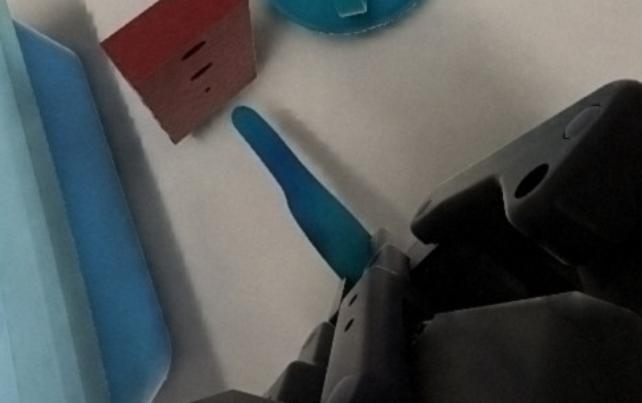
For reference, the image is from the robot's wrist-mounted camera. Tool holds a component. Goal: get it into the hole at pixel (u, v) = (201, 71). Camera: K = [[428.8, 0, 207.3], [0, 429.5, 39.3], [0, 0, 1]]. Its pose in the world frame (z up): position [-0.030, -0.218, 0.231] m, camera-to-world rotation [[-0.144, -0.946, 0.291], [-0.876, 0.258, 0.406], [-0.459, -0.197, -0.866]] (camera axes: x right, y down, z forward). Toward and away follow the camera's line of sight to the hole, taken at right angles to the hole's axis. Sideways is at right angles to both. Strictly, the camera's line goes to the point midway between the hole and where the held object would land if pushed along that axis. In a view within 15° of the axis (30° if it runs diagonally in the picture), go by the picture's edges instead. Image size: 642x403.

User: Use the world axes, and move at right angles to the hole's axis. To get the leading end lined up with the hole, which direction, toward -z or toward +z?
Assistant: +z
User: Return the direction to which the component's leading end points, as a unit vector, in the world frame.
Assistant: [0.73, 0.58, -0.36]
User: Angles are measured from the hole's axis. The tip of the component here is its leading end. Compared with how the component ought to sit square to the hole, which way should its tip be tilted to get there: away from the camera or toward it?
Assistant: Toward it
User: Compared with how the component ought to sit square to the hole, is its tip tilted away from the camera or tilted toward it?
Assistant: Away from the camera
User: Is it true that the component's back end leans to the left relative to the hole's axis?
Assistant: yes
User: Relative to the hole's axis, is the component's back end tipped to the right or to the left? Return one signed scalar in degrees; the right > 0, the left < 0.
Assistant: -2.4
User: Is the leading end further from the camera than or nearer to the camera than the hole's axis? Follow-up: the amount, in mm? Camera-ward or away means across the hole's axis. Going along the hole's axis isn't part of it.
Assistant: further, 10 mm
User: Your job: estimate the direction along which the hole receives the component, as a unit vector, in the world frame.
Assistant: [0.82, 0.58, 0.00]
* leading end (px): [236, 108]
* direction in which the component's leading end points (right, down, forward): [-0.45, -0.47, 0.76]
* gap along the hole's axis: 21 mm
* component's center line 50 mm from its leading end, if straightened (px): [318, 196]
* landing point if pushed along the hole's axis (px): [207, 77]
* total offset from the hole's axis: 10 mm
